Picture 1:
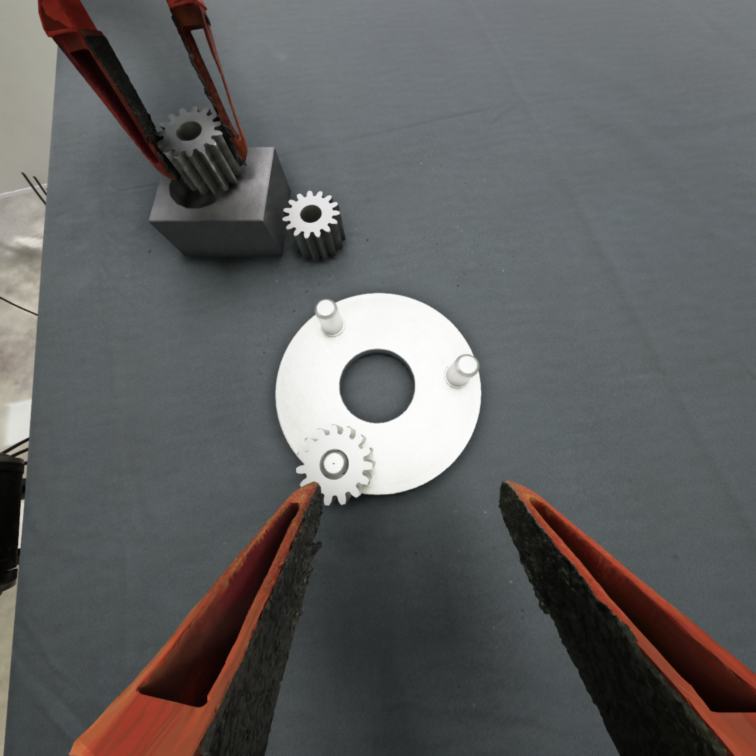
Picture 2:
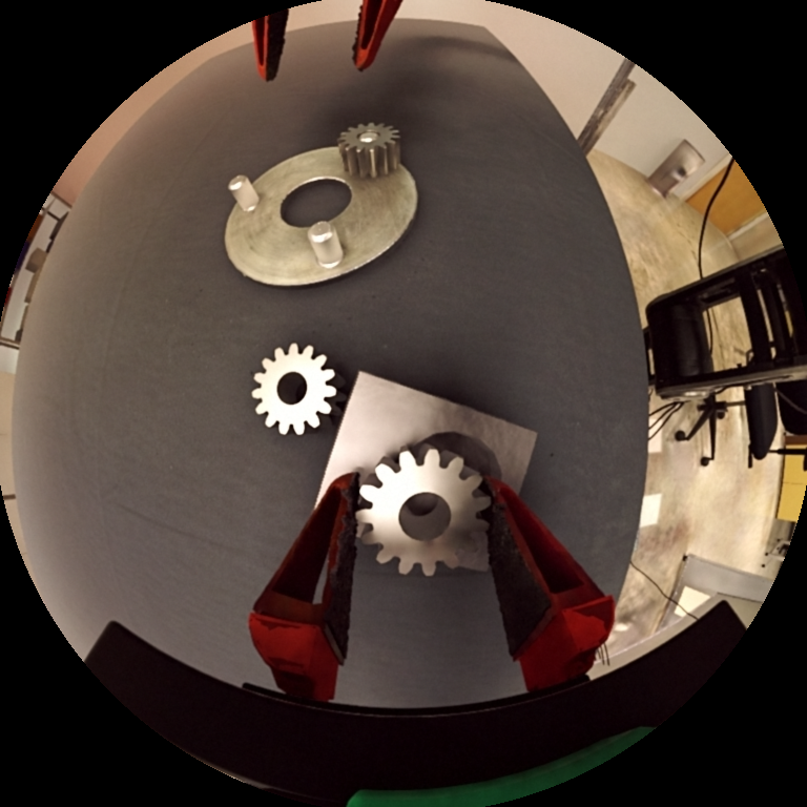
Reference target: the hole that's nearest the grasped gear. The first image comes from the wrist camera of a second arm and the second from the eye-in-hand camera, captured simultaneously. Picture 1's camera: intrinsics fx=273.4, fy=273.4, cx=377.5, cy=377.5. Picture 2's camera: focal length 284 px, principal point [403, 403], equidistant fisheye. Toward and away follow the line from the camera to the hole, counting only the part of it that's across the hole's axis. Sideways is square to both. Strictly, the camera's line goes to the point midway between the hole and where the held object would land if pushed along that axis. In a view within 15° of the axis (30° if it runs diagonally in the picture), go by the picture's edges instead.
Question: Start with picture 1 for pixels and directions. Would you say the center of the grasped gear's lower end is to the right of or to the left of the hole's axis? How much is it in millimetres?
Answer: Right, 13.5 mm
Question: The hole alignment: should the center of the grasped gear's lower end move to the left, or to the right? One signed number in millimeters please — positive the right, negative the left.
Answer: -13.5
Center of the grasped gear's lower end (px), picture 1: [214, 171]
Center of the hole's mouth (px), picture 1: [199, 183]
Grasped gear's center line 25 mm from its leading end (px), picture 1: [189, 131]
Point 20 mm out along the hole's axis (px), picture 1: [178, 154]
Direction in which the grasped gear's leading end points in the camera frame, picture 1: [0.03, 0.24, 0.97]
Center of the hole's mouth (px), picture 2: [450, 485]
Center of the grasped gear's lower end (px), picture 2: [419, 497]
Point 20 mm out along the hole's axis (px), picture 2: [461, 497]
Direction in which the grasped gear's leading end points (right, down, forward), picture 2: [-0.01, 0.09, 1.00]
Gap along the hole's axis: 2.5 mm
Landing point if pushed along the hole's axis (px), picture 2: [418, 496]
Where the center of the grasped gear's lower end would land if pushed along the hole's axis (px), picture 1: [216, 174]
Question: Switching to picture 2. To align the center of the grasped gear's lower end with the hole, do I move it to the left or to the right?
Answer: Right
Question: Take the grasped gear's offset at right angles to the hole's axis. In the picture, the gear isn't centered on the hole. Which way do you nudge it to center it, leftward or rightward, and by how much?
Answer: Rightward, 12.9 mm
